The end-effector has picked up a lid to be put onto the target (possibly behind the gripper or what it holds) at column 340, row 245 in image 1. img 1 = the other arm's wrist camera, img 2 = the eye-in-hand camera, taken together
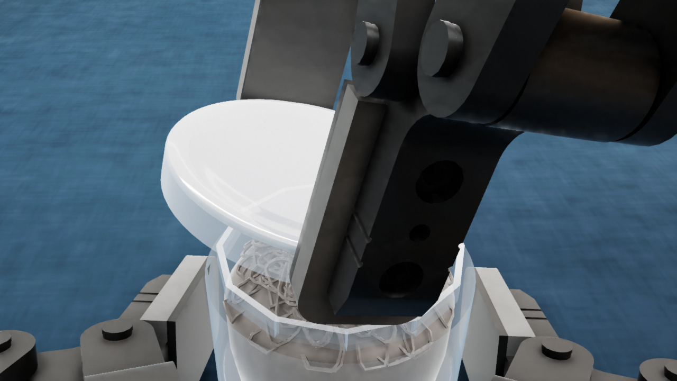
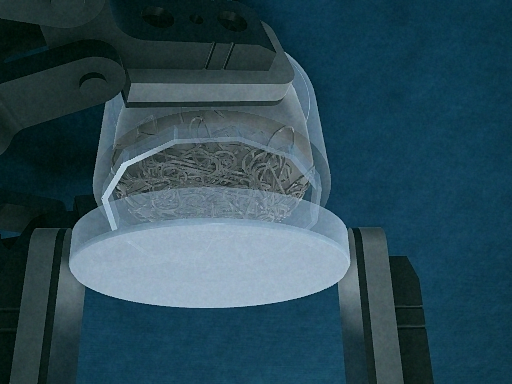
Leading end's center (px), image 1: (313, 195)
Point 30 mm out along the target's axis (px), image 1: (344, 119)
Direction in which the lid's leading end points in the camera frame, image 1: [-0.25, 0.84, 0.48]
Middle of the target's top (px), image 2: (213, 210)
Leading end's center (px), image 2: (212, 244)
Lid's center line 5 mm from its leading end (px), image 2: (212, 266)
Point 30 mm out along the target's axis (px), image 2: (215, 323)
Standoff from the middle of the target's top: 14 mm
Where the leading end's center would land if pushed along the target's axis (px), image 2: (211, 195)
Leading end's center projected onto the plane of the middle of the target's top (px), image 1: (313, 250)
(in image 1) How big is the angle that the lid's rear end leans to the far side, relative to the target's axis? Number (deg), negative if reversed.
2
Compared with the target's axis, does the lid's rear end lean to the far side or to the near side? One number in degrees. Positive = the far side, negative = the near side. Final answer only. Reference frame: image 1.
2
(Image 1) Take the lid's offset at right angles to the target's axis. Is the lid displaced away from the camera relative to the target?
No
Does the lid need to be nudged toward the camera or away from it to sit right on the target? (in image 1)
Away from it
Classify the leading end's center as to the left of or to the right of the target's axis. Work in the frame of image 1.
Left
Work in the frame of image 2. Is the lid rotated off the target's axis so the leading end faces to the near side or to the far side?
Near side
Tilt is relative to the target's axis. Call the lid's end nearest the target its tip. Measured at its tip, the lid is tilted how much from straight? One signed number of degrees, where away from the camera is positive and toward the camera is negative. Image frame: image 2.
-13°
